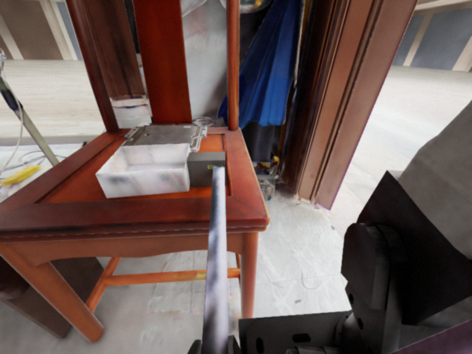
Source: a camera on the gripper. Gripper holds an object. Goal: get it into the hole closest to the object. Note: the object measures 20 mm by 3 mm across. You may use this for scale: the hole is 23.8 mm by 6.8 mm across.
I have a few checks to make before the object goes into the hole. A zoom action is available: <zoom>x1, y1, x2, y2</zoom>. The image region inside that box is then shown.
<zoom>170, 130, 270, 230</zoom>
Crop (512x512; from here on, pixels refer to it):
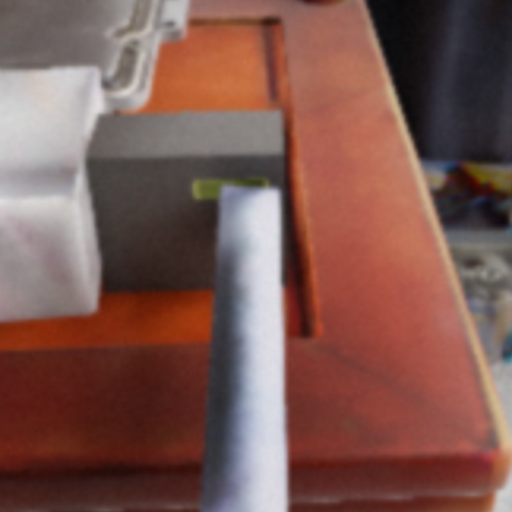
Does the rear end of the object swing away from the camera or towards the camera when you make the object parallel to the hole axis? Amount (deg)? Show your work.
Leading end at x=249, y=191
50 mm back along its center line: x=248, y=282
If it were straight, that would be at x=248, y=278
The difference has a component of 4.2 px away from the camera
At about 2.7 px/mm, that's 4.2 / 2.7 = 1.6 mm
Its rear end leans asin(1.6 / 50) = 2° that way, so its leading end points towards the camera
Answer: towards, 2°
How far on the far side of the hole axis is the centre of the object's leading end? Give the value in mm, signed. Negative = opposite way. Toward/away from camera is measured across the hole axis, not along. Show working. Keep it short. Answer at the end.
Leading end at x=249, y=191, hole at x=231, y=189
Gap along the axis ≈ 5.9 mm
Pushed straight in, it lands at x=249, y=182
Its miss has a component of 7.9 px towards the camera
Scale that way ≈ 2.48 px/mm
Offset = 7.9 / 2.48 = 3.2 mm
Answer: -3.2
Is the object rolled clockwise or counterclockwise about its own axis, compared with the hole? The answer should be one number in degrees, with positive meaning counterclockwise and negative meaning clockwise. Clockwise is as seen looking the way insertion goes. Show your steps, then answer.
Across its leading end, its midline runs from x=220, y=188 to x=279, y=193
Matched to the hole, that would run from x=220, y=191 to x=279, y=190
So it's rolled about 6° clockwise
Answer: -6
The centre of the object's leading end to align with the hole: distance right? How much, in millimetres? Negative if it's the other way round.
-6.3
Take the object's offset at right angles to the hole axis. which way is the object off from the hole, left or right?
right
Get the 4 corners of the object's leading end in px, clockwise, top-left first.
x=220, y=185, x=279, y=189, x=278, y=196, x=219, y=192
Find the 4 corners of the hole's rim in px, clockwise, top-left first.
x=196, y=181, x=265, y=179, x=266, y=196, x=197, y=198
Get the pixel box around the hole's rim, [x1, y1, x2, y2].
[196, 179, 266, 198]
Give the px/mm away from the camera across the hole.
2.5
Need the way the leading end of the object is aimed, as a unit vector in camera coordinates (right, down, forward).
[-0.06, -0.59, 0.81]
